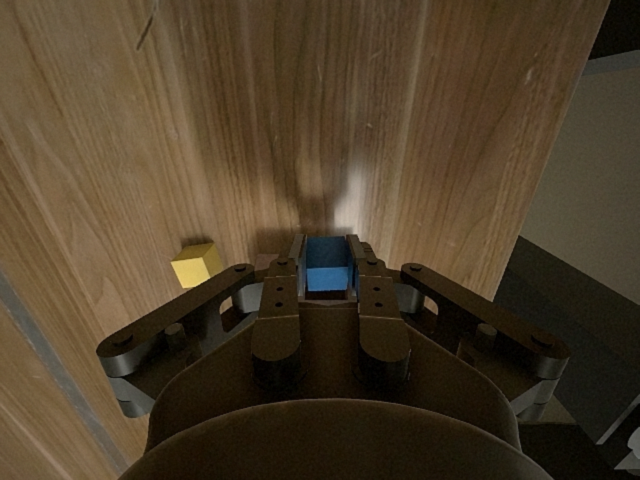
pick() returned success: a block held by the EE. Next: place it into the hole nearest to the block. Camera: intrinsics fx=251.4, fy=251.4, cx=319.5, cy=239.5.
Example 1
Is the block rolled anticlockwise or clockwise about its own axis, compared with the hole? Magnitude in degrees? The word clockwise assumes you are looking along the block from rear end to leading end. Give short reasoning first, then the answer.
Across its leading end, its midline runs from (308, 275) to (344, 273)
Matched to the hole, that would run from (308, 274) to (344, 274)
So it's rolled about 2° anticlockwise
Answer: 2° anticlockwise
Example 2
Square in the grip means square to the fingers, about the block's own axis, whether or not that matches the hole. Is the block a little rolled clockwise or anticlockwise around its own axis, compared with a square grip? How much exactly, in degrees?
3° anticlockwise
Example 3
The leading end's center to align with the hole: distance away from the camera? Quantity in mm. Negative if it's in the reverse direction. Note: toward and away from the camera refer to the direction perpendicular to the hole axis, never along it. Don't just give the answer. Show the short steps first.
Leading end at (326, 274), hole at (325, 280)
Gap along the axis ≈ 3.0 mm
Pushed straight in, it lands at (326, 276)
Its miss has a component of 3.8 px further from the camera
Scale that way ≈ 1.24 px/mm
Offset = 3.8 / 1.24 = 3.1 mm
Answer: -3.1
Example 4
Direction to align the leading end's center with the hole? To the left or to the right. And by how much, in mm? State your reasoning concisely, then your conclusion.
Leading end at (326, 274), hole at (325, 280)
Gap along the axis ≈ 3.0 mm
Pushed straight in, it lands at (326, 276)
Its miss has a component of 0.9 px to the right
Scale that way ≈ 1.44 px/mm
Offset = 0.9 / 1.44 = 0.6 mm
Answer: 0.6 mm left
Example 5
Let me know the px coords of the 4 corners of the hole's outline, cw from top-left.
(304, 263), (345, 263), (348, 300), (303, 300)
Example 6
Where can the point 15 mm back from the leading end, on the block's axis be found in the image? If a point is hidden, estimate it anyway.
(326, 261)
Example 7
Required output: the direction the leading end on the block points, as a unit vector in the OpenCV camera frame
[0.01, 0.67, 0.74]
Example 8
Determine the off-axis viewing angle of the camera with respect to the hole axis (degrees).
31
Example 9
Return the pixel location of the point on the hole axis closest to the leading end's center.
(325, 278)
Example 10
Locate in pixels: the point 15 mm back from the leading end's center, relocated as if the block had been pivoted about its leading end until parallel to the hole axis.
(326, 261)
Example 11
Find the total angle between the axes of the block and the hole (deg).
2
